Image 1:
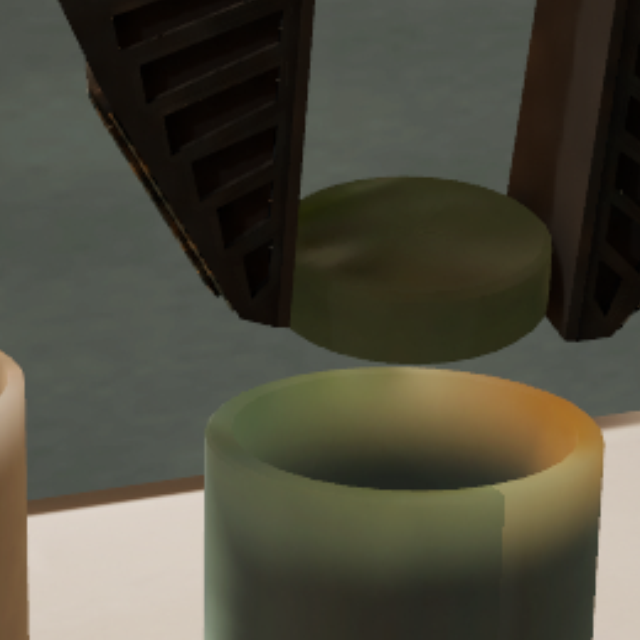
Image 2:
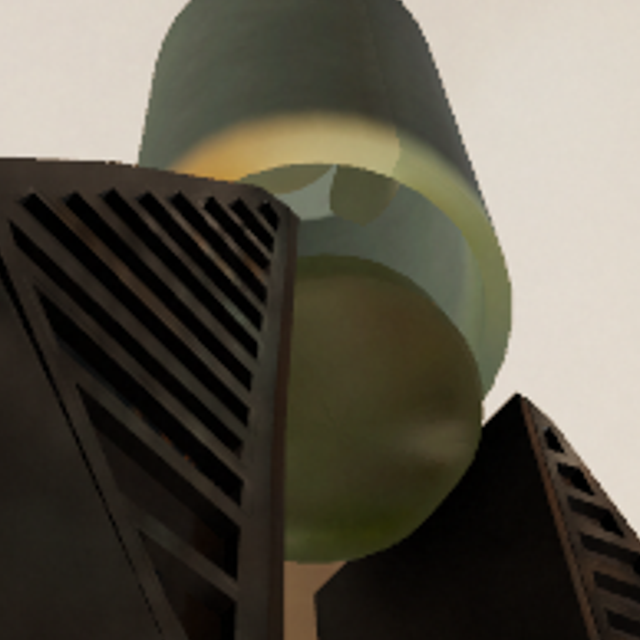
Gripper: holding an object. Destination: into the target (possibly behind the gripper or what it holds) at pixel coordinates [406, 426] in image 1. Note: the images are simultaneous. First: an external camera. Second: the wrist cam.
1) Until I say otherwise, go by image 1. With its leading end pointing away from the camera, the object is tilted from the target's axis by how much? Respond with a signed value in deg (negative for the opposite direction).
12

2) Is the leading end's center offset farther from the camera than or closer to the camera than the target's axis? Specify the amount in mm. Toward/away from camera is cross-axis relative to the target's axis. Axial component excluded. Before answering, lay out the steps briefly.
Image 1: leading end at [410, 297], target at [406, 426]
Image 2: leading end at [318, 394], target at [314, 324]
Let g be the gap along the axis, d the offset away from image 1's camera, and s the offset to the right in image 1
s ≈ 0.0 mm
In image 1 it looks 12.1 mm out along the axis: 0.94 g + 0.34 d = 12.1
In image 2 it looks -0.1 mm across the axis (right is positive): -0.83 d - 0.56 s = -0.1
Solving: g = 12.8 mm, d = 0.1 mm
=> 0.1 mm farther
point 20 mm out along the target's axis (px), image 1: [413, 223]
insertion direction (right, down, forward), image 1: [-0.05, 0.97, 0.24]
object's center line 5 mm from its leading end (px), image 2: [331, 418]
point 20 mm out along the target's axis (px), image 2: [323, 438]
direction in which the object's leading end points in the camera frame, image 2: [-0.23, -0.30, 0.93]
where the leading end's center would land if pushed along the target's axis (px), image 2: [312, 325]
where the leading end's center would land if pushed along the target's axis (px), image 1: [405, 426]

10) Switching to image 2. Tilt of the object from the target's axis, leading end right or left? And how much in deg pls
10° left

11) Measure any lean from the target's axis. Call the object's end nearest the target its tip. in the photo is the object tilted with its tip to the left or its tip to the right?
left
